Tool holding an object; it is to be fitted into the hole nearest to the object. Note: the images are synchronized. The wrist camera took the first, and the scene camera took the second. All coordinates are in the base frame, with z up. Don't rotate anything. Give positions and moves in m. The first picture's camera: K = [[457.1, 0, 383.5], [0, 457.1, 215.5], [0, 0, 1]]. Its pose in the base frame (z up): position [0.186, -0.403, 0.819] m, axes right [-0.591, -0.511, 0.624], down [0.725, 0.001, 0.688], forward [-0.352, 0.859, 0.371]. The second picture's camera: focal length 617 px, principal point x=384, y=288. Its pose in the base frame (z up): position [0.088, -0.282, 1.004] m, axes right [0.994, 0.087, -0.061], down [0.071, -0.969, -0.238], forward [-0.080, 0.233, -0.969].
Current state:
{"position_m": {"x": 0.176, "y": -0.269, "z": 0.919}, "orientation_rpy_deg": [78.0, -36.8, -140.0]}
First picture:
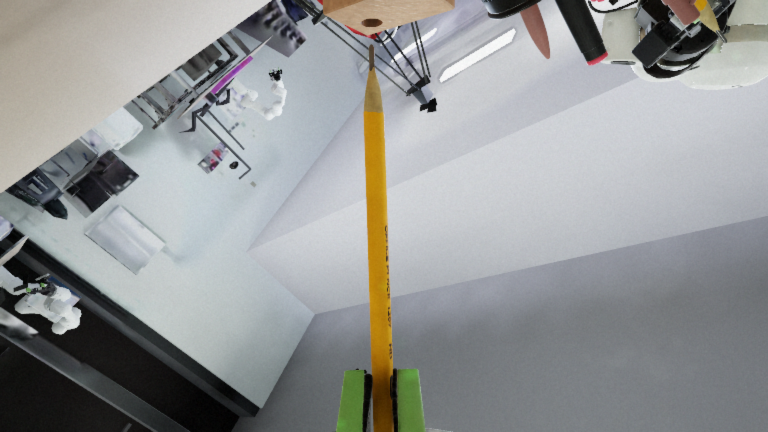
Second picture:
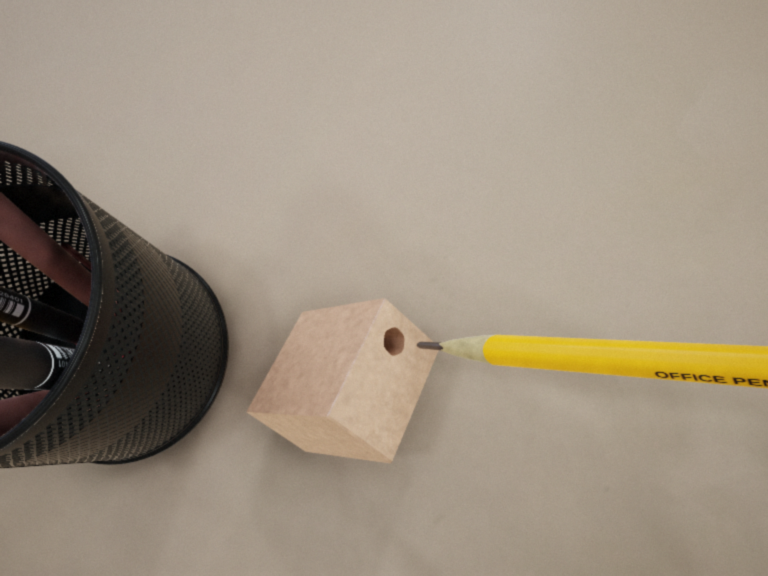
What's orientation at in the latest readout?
[78.0, -36.8, -140.0]
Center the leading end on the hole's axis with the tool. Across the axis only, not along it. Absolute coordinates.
{"x": 0.175, "y": -0.268, "z": 0.920}
